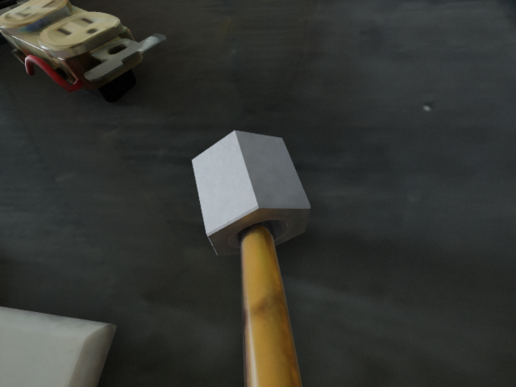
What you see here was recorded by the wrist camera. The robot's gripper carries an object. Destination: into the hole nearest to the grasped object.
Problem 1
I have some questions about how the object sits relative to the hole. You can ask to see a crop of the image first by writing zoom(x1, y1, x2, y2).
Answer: zoom(110, 177, 320, 387)
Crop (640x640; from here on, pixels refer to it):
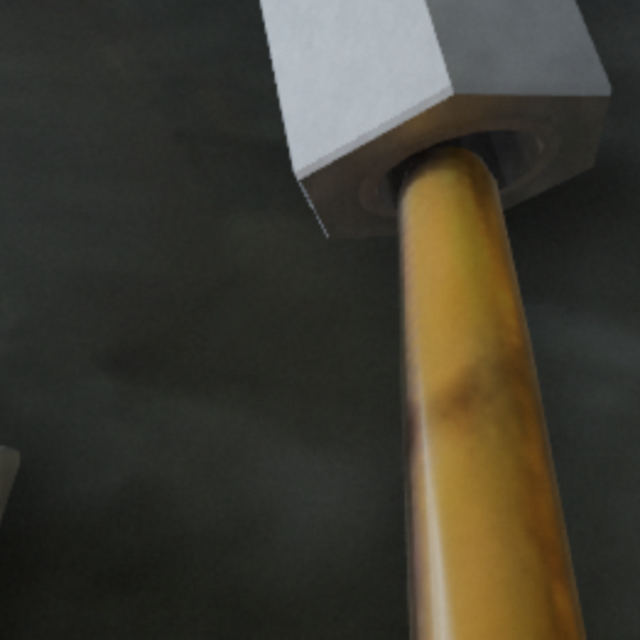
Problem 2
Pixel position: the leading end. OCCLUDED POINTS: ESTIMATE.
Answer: (446, 173)
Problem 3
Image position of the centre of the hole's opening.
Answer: (460, 172)
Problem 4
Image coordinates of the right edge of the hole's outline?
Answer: (544, 147)
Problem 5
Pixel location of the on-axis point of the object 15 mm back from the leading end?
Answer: (465, 349)
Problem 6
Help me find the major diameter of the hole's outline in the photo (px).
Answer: 172
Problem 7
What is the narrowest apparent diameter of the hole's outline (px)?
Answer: 65
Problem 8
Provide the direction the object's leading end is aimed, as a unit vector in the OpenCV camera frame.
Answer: [-0.09, -0.66, 0.74]
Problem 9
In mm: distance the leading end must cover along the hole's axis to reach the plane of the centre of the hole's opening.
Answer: 1.3 mm
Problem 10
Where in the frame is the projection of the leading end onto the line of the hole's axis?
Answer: (465, 187)
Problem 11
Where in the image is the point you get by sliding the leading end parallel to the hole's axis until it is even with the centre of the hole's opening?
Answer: (441, 158)
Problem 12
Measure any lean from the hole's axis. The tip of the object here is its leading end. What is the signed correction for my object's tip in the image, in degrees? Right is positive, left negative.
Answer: -7°
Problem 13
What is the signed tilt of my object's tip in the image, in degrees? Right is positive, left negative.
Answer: 7°
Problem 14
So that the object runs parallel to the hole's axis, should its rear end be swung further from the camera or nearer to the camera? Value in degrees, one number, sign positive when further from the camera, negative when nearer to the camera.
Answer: 19
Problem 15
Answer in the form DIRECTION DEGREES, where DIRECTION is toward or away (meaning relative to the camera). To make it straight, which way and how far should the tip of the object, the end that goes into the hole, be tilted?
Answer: toward 19
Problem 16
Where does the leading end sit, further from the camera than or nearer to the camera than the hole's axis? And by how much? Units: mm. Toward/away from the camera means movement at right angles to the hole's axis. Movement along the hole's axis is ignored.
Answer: 4.0 mm nearer
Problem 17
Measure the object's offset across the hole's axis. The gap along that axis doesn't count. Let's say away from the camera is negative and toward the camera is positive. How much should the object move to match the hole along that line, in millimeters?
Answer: -4.0 mm
